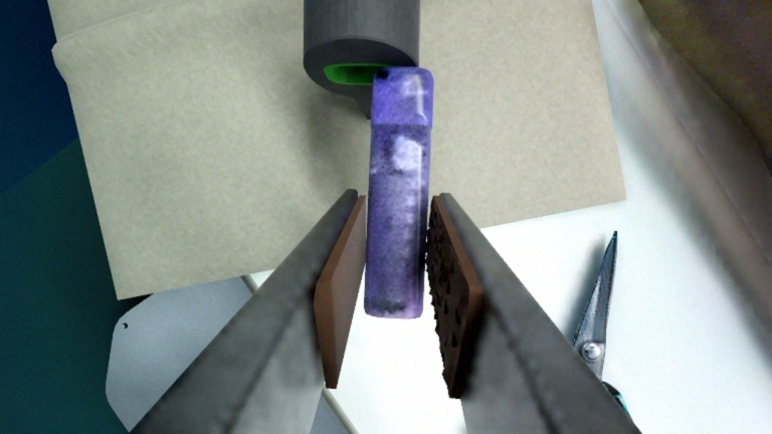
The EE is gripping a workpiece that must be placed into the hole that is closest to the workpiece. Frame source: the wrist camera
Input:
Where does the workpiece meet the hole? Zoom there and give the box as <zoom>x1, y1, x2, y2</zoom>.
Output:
<zoom>280, 30, 560, 310</zoom>
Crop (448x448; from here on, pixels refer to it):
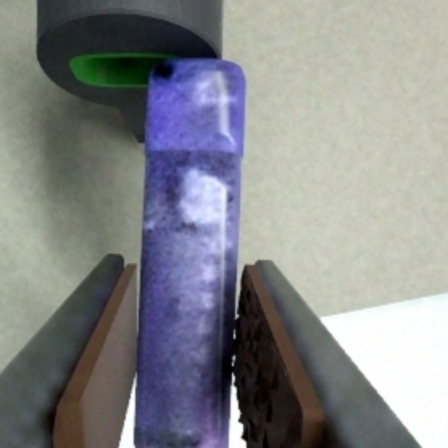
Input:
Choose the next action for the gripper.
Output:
Move the workpiece 15 mm left and 4 mm away from the camera. Then push it straight in.
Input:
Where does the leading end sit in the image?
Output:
(197, 69)
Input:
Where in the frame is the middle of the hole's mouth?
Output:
(131, 71)
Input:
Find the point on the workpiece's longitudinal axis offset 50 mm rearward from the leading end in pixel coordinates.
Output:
(187, 300)
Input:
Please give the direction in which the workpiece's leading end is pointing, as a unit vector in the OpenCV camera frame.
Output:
[0.04, -1.00, -0.03]
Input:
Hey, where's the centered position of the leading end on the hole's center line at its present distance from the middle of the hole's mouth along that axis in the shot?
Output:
(130, 76)
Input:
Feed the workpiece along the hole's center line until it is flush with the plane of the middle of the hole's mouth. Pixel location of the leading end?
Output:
(197, 64)
